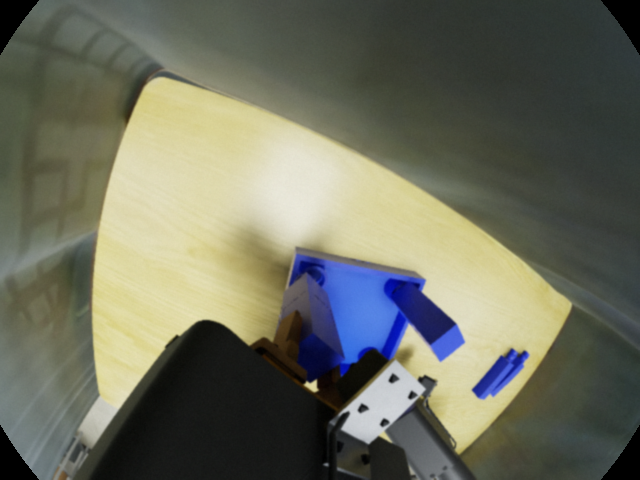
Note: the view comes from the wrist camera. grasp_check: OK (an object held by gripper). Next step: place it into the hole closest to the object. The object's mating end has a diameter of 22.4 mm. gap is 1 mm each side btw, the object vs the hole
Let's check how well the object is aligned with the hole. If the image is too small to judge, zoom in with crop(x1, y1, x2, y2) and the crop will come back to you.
crop(260, 250, 360, 350)
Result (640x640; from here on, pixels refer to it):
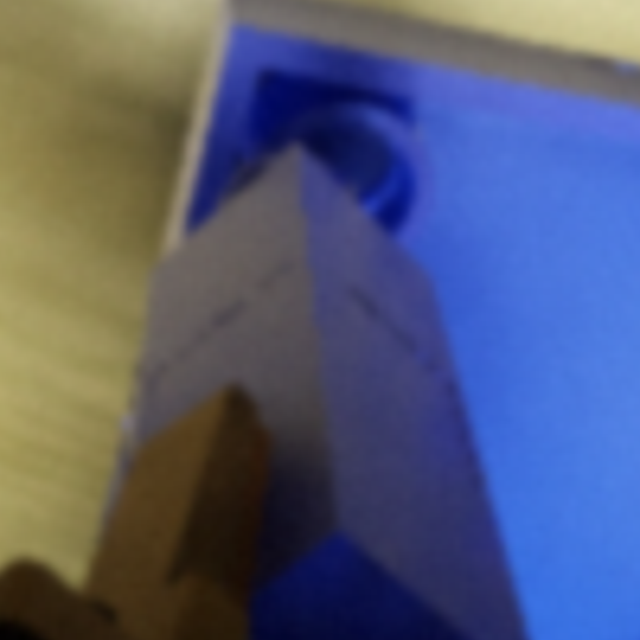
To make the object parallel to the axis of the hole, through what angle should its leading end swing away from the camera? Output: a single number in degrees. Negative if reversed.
0
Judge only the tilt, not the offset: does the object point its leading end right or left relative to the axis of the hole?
right
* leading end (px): x=286, y=207
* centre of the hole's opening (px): x=342, y=191
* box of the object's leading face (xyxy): [224, 149, 347, 264]
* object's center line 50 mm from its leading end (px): x=297, y=352
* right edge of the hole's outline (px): x=415, y=175
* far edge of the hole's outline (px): x=356, y=256
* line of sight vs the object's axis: 23°
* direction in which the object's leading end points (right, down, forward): [-0.09, -0.23, 0.97]
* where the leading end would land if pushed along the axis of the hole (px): x=282, y=188
